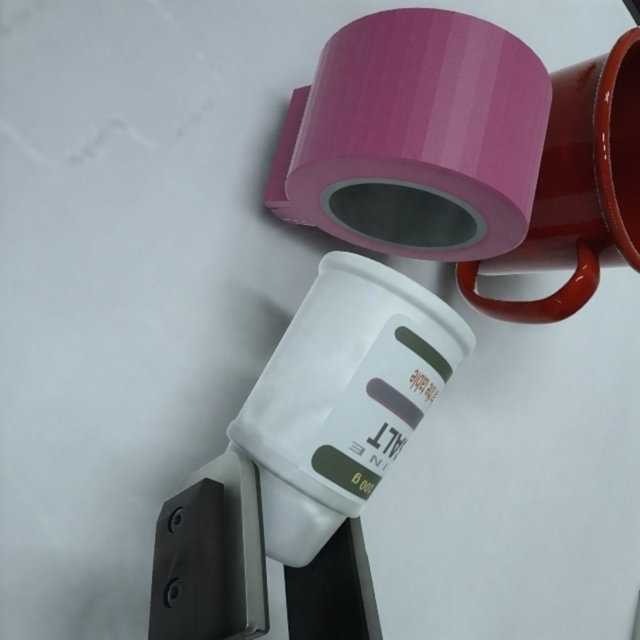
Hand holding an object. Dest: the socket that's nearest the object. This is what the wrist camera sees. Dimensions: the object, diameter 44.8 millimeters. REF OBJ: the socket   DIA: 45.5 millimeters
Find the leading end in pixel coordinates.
(399, 299)
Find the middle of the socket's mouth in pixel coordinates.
(401, 218)
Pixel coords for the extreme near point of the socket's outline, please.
(407, 186)
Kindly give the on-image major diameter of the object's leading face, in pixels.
175 px
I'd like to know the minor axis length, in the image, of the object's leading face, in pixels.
46 px
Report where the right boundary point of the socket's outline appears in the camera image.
(475, 233)
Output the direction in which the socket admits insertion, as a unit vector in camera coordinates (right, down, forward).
[0.24, -0.95, 0.18]
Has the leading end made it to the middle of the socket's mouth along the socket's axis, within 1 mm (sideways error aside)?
no
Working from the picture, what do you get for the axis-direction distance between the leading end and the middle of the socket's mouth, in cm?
3.03 cm
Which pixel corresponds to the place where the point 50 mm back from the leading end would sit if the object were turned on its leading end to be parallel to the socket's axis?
(356, 495)
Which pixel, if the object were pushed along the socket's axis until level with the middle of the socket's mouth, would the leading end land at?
(423, 192)
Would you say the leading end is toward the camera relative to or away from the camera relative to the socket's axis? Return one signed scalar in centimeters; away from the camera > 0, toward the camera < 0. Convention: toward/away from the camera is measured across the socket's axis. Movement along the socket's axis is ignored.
-2.07
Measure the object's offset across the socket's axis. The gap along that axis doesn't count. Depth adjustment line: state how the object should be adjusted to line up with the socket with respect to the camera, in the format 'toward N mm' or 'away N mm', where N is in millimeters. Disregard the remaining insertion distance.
away 20.7 mm
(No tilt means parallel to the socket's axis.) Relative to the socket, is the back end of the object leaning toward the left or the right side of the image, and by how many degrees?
Toward the left side, 20 degrees
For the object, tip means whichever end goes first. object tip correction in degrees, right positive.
-20
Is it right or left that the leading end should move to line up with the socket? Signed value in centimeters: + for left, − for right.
0.45
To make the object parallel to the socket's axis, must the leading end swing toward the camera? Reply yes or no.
yes
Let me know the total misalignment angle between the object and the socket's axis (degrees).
20°
